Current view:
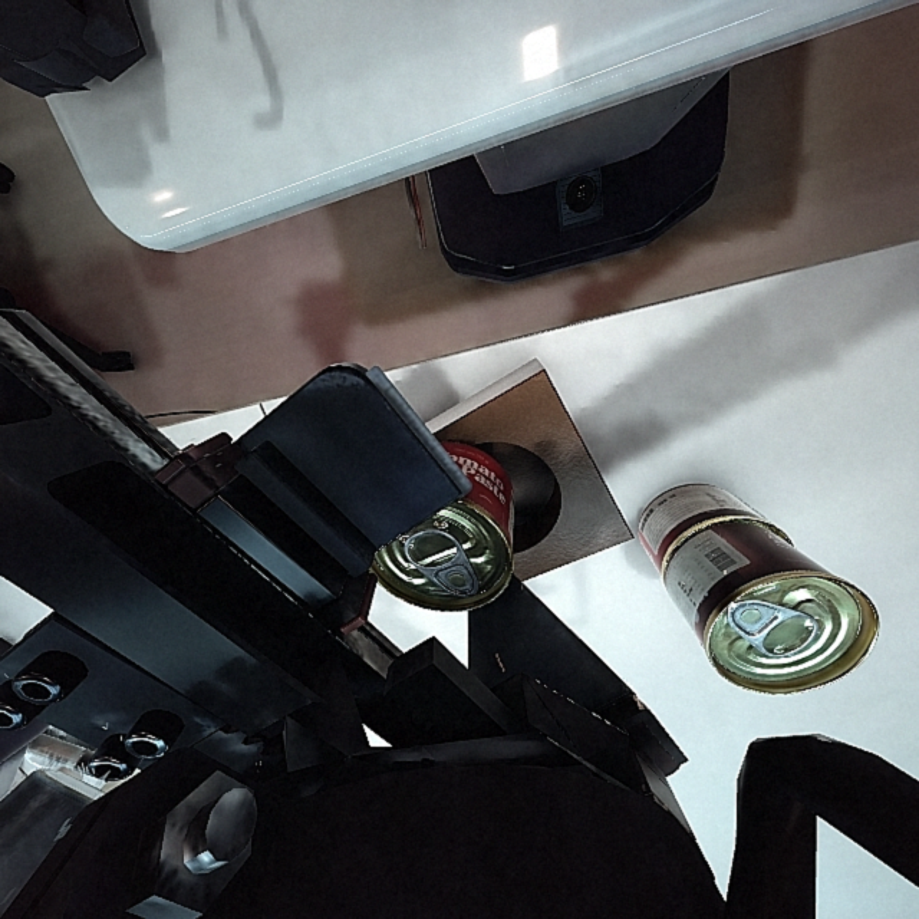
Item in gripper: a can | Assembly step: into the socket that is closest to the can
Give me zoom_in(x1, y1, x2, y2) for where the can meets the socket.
zoom_in(300, 330, 650, 680)
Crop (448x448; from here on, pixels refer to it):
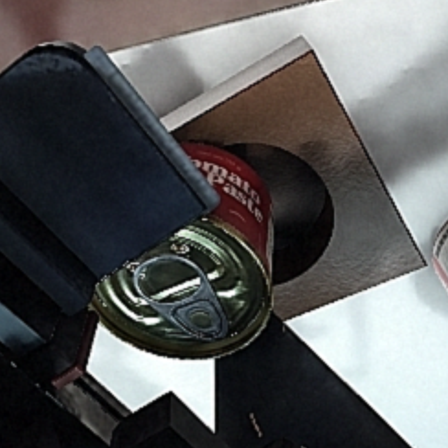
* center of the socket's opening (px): (249, 220)
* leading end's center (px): (196, 209)
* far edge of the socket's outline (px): (235, 286)
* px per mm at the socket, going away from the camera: 2.6
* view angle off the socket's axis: 28 degrees
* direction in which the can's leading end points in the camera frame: [0.17, -0.48, 0.86]
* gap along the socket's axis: 4 mm
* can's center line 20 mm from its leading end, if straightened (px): (186, 240)
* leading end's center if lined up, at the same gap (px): (249, 225)
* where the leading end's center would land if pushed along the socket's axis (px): (197, 204)
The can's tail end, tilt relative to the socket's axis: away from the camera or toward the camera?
away
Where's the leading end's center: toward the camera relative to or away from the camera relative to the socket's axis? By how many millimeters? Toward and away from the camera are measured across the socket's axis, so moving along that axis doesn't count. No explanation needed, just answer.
2 mm toward
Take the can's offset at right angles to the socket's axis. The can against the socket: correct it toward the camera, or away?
away
